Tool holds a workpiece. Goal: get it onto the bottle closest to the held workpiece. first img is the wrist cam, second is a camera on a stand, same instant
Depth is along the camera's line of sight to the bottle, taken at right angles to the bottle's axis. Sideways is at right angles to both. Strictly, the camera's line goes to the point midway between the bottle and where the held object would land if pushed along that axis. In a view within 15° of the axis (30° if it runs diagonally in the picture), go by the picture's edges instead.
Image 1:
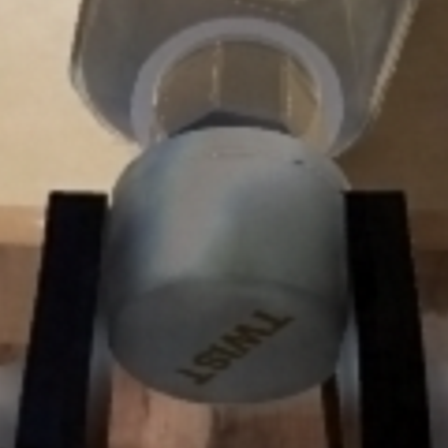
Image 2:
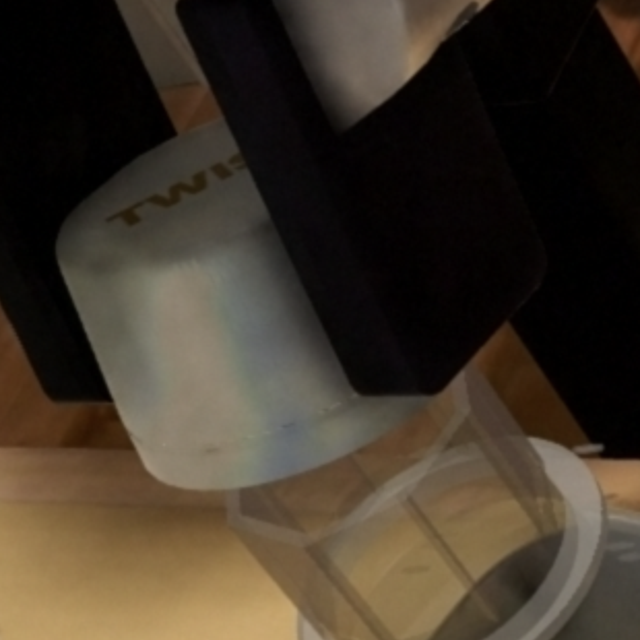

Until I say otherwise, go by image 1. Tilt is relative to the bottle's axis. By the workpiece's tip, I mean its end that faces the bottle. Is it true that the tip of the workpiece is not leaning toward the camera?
No

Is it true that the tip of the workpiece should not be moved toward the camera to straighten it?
Yes

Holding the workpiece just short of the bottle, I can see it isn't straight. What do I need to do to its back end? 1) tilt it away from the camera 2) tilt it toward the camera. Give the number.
2

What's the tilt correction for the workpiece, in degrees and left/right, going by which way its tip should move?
2° right

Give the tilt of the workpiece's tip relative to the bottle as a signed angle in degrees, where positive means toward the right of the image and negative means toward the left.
-2°
